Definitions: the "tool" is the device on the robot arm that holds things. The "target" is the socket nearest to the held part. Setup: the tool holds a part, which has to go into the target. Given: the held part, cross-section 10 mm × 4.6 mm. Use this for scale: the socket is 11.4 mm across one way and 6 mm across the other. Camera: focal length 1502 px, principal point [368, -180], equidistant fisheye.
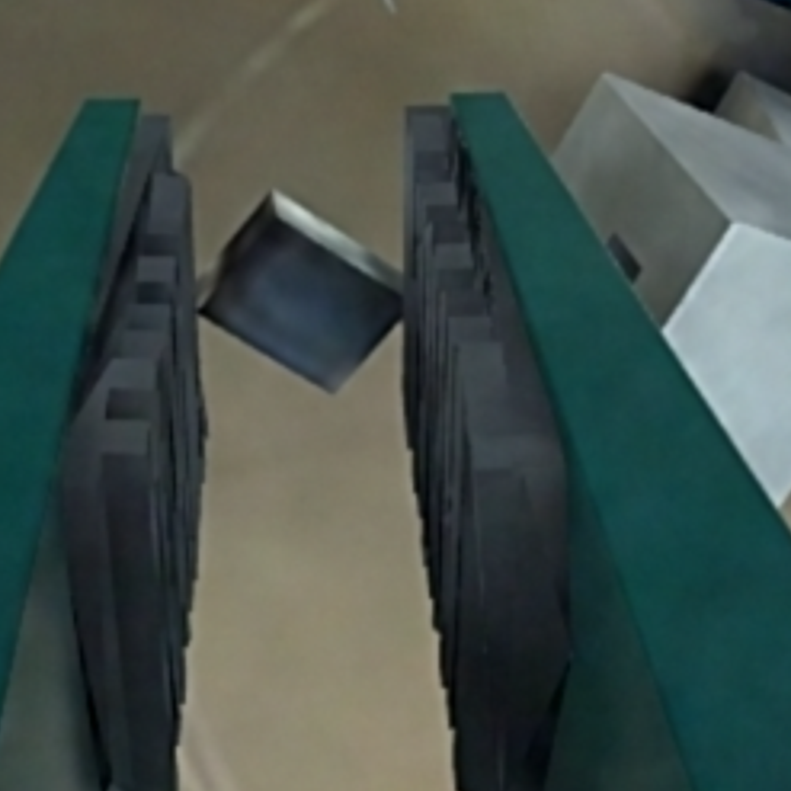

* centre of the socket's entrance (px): [592, 304]
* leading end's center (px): [370, 335]
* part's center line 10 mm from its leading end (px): [266, 270]
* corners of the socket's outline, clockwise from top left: [614, 231], [642, 269], [570, 378], [545, 337]
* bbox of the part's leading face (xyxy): [327, 274, 415, 395]
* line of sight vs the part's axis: 66 deg
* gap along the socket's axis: 18.9 mm
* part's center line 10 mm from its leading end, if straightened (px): [255, 299]
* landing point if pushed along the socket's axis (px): [563, 390]
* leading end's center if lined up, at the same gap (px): [402, 243]
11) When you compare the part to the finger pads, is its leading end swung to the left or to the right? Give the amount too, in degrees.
right, 51 deg
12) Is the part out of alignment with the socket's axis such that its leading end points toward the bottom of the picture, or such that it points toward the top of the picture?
down
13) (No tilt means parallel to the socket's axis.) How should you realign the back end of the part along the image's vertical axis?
Tilt it down
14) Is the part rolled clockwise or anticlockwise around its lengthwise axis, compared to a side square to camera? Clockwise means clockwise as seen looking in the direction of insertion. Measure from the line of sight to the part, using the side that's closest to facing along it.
clockwise
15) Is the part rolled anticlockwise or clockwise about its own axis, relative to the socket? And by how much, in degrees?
anticlockwise, 1 deg
